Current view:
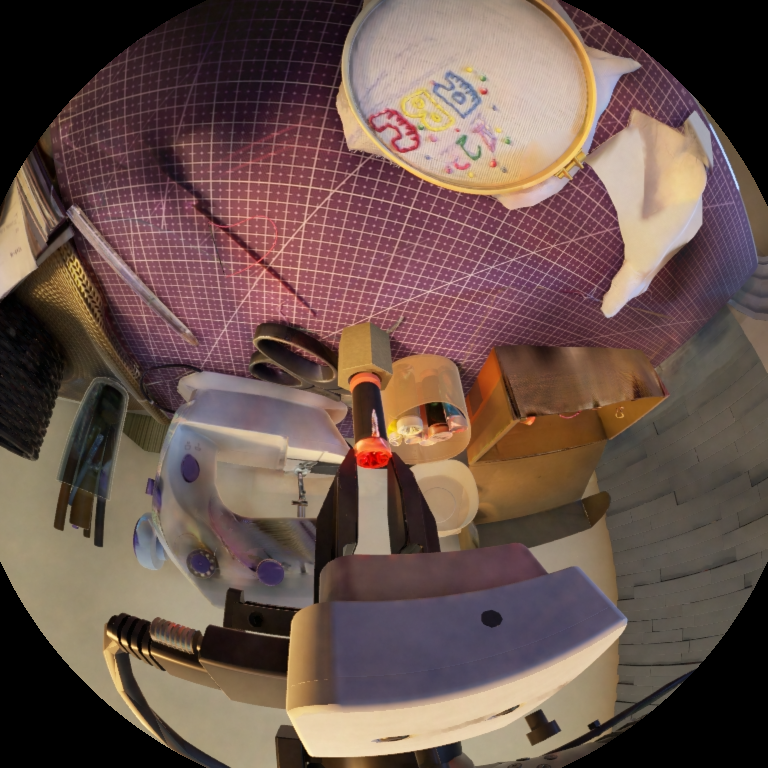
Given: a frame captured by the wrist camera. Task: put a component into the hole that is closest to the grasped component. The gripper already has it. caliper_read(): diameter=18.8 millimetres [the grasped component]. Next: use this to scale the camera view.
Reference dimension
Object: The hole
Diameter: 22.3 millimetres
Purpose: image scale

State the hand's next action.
Swing the component's back end 2° left and 14° away from the camera, pivoting on its leading end. Move the component 6.8 mm away from the camera. Then guide it straight in.
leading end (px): (365, 383)
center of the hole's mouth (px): (364, 380)
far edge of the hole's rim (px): (365, 389)
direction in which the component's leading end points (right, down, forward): [-0.11, -0.69, 0.72]
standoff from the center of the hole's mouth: 6.7 mm
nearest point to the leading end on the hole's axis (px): (365, 389)
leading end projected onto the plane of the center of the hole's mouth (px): (364, 374)
